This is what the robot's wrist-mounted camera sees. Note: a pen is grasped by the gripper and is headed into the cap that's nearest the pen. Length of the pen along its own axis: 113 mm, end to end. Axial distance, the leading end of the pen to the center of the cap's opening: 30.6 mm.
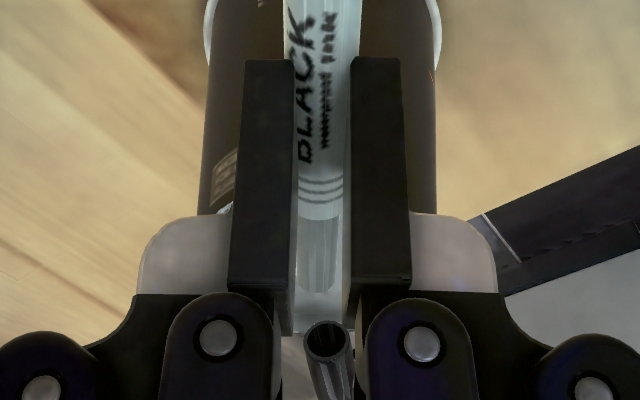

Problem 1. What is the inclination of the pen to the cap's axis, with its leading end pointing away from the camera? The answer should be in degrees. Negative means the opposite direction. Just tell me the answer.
5
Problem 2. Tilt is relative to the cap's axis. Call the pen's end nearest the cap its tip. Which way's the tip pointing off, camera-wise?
Away from the camera.
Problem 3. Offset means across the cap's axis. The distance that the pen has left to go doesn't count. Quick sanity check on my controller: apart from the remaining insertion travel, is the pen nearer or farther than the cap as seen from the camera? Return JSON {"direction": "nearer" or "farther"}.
{"direction": "nearer"}
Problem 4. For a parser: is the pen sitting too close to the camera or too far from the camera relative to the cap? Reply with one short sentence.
It is too close to the camera.
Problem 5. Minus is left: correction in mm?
-0.8 mm
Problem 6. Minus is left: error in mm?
0.8 mm
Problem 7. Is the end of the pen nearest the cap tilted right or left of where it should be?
left
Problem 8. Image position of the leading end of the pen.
[315, 276]
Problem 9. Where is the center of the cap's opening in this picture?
[326, 339]
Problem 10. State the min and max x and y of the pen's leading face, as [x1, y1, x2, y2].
[296, 260, 335, 292]
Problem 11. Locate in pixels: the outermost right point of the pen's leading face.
[335, 273]
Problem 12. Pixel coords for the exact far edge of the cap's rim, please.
[322, 323]
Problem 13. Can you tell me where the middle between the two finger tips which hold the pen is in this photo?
[319, 102]
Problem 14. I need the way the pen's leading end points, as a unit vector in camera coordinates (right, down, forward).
[-0.02, 0.68, 0.74]
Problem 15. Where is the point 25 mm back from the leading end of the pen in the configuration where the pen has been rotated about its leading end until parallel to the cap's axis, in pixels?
[299, 197]
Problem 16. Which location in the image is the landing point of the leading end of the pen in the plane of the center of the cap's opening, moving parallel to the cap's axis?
[331, 348]
